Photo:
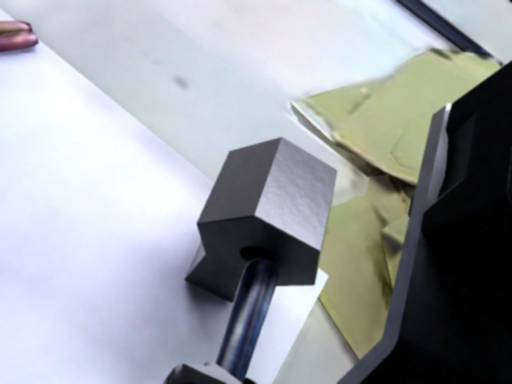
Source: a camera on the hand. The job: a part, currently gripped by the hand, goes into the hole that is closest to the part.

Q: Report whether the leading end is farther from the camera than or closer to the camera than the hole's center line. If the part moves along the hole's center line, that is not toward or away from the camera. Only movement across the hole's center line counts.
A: farther

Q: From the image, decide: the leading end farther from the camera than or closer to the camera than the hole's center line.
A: farther

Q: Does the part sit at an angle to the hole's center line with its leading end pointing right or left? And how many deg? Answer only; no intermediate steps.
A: 1° right

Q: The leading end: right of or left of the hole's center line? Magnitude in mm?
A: 4.1 mm right

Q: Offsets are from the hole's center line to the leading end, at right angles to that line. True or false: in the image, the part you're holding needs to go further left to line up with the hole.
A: True

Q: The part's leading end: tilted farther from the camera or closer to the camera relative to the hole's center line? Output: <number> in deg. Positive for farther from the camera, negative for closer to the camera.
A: 0

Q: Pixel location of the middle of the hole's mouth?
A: (257, 256)

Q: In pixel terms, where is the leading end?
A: (263, 265)

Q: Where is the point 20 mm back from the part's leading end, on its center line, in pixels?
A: (250, 306)

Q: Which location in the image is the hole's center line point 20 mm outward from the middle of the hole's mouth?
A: (244, 297)

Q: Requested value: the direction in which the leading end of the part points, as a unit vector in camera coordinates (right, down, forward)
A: [0.29, -0.75, 0.60]

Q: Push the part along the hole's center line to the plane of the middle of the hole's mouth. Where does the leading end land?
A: (264, 263)

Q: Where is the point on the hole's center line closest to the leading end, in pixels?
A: (256, 258)
